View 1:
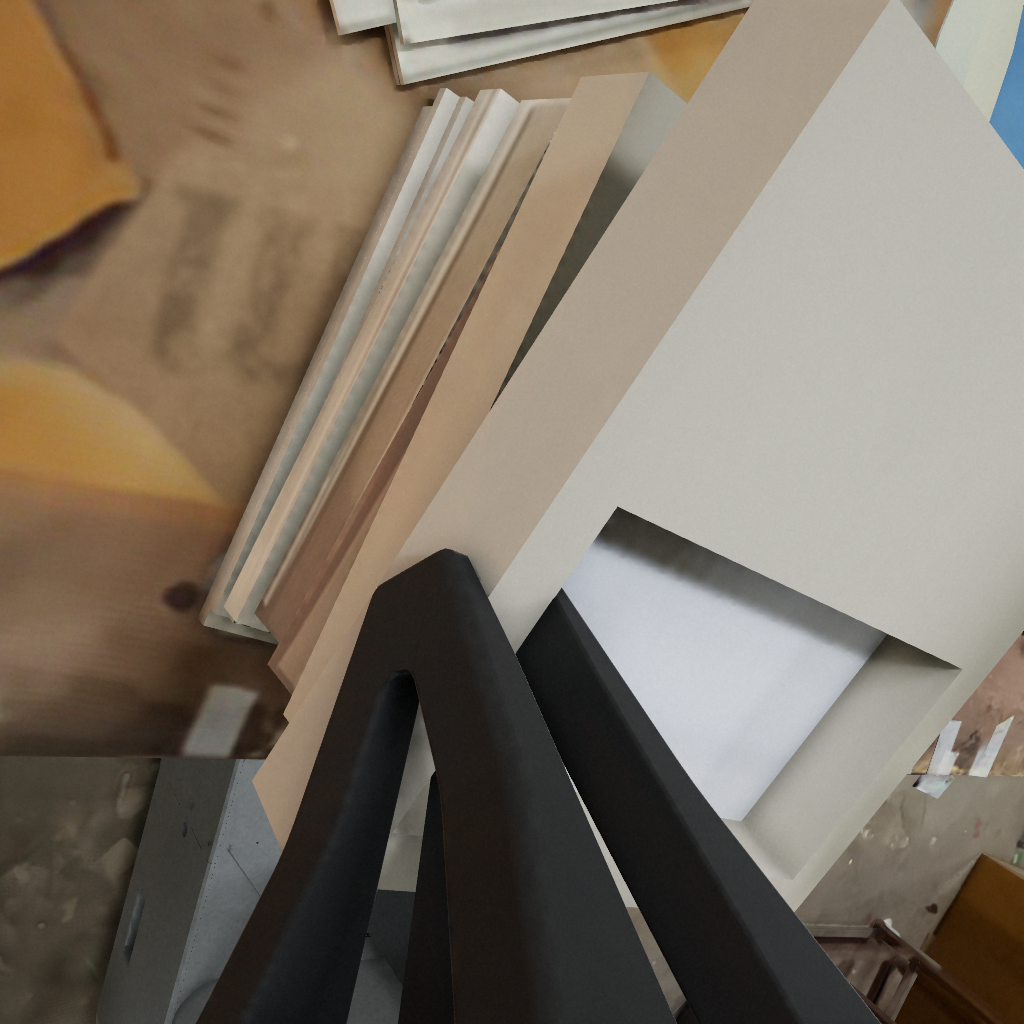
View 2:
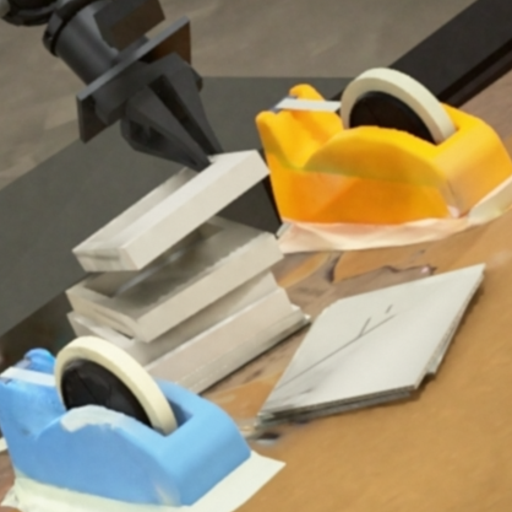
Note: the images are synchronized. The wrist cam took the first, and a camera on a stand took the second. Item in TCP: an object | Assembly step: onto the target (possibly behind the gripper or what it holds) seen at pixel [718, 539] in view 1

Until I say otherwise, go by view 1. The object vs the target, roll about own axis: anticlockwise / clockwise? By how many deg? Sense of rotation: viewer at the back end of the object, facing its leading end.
Clockwise, 0.8°

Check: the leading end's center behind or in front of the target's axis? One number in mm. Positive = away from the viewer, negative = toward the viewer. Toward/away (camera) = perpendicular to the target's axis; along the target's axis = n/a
-18.3

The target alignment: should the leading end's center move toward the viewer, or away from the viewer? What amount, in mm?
Away, 18.3 mm

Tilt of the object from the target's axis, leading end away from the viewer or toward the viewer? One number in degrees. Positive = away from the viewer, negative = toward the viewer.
-5.0

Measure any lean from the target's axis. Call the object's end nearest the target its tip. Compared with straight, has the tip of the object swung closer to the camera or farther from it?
closer

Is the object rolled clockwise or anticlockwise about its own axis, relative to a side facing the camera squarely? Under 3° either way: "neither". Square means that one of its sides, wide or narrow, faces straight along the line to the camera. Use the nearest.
Anticlockwise

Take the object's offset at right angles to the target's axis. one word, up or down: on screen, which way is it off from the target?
up

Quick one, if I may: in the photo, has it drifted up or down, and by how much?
Up, 1.4 mm

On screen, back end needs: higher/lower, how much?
Higher, 12.1°

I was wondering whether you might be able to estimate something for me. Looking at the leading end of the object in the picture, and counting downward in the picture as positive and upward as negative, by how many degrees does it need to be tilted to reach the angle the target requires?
+12.1°

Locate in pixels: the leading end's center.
(745, 543)

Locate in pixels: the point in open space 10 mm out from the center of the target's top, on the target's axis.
(754, 556)

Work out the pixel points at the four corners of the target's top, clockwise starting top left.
(648, 67), (1008, 373), (765, 859), (318, 768)

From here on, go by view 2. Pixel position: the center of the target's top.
(168, 263)

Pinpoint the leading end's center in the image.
(176, 222)

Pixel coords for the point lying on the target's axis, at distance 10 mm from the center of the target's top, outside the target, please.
(162, 251)

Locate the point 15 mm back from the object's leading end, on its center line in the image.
(165, 205)

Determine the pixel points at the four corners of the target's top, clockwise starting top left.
(64, 291), (198, 209), (274, 234), (136, 320)

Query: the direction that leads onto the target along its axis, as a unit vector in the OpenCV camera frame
[0.39, 0.84, 0.38]

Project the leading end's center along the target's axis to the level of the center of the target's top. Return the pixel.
(189, 250)

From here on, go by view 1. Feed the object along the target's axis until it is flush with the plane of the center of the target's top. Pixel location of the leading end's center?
(657, 502)

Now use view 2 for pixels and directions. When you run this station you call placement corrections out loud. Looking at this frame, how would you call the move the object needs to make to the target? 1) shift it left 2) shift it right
1

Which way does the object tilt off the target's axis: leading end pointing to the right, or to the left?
Right

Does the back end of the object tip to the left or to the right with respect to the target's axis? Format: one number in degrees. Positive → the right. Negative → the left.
-8.7
